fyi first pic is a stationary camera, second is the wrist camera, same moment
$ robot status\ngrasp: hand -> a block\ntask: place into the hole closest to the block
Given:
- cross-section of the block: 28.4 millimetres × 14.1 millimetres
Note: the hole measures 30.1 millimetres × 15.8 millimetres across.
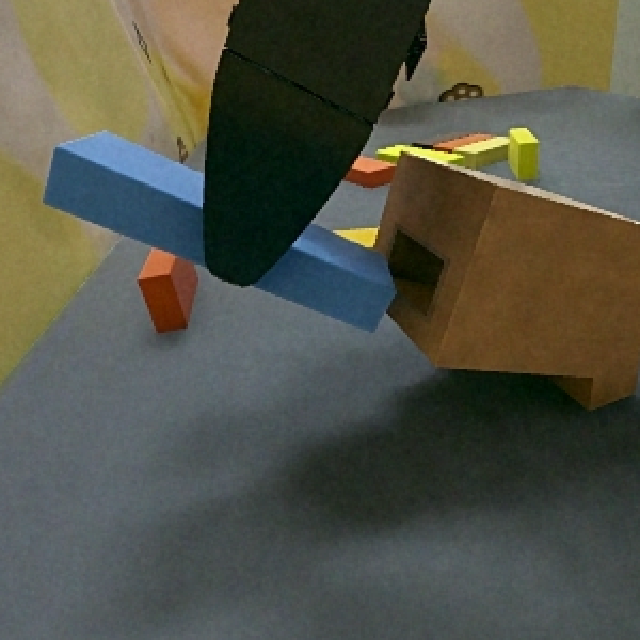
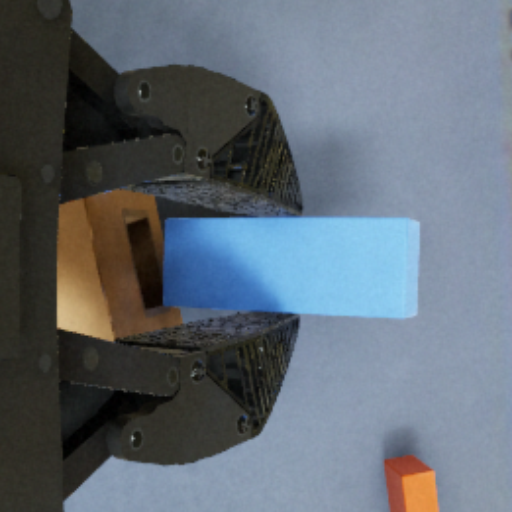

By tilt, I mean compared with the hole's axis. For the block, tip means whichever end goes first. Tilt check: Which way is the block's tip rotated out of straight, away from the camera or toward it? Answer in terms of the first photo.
The tip is rotated 10° toward the camera.
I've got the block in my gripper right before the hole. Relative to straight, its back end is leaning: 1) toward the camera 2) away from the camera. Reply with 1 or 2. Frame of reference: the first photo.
2
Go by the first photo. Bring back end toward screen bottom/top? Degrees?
Toward screen bottom, 14°
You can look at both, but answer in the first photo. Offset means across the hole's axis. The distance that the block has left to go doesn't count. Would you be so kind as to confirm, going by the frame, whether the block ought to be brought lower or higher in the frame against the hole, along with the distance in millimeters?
Higher, 7.6 mm
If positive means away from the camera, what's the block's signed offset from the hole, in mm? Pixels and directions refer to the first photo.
+4.9 mm
